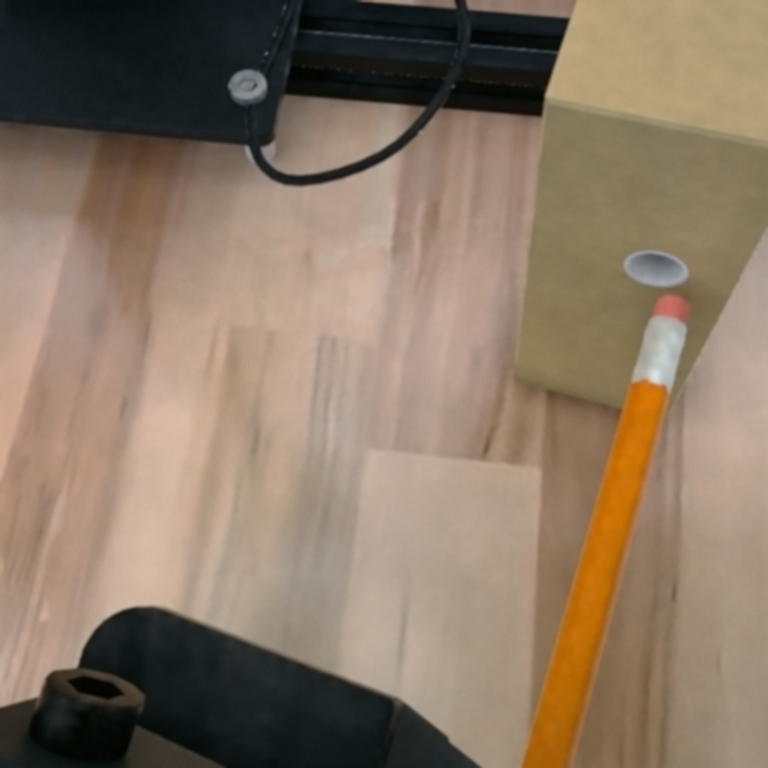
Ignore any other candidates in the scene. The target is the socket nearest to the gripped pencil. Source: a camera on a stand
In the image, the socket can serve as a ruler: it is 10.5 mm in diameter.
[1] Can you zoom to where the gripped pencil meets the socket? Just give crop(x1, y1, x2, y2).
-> crop(518, 200, 768, 450)
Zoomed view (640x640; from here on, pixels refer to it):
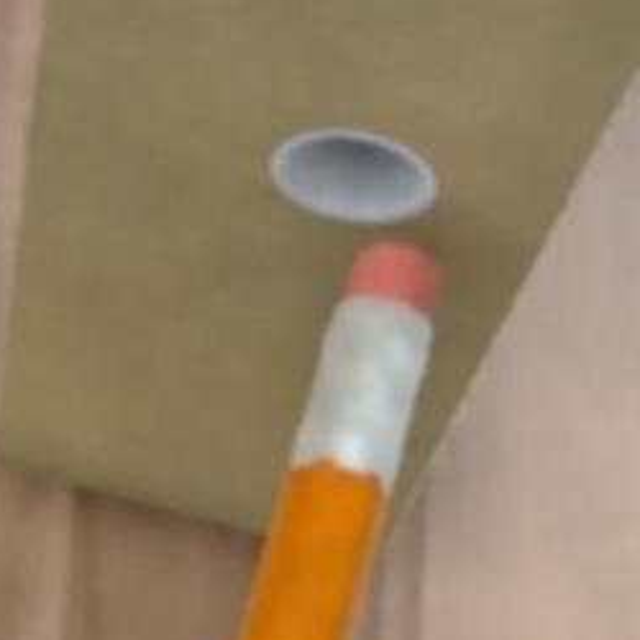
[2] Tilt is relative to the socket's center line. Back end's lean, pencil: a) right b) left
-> b
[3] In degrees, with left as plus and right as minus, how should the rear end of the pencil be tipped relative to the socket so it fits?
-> -2°
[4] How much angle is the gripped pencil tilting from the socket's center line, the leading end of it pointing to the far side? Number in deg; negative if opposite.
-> 2
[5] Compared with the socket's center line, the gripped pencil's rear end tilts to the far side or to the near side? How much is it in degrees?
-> Near side, 2°
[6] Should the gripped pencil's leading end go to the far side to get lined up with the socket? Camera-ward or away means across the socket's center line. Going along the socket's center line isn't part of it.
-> No
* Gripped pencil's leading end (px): [399, 261]
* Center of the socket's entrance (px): [352, 178]
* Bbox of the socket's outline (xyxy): [279, 136, 427, 218]
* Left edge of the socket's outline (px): [279, 164]
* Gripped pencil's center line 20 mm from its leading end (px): [334, 495]
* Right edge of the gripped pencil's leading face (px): [442, 271]
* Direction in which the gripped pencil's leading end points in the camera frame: [0.35, -0.85, 0.39]
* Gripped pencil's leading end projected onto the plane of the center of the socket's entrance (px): [409, 221]
